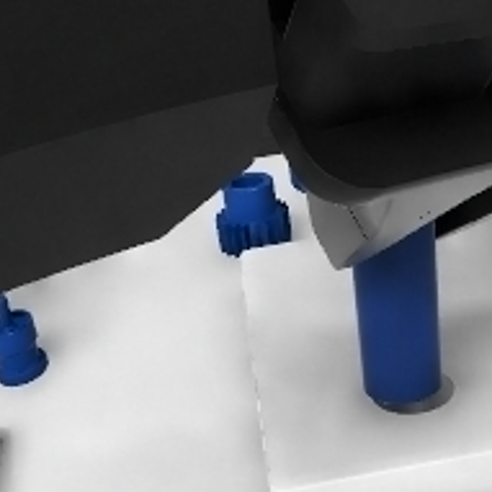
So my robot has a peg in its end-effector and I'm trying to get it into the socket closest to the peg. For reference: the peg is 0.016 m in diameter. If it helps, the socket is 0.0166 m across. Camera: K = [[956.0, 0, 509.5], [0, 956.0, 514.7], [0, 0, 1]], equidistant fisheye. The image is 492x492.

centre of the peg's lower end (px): (403, 385)
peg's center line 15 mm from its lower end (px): (398, 318)
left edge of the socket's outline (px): (371, 392)
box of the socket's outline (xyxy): [371, 366, 453, 413]
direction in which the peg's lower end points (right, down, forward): [0.01, 0.79, 0.61]
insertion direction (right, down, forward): [0.00, 0.75, 0.67]
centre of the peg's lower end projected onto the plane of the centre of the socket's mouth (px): (403, 390)
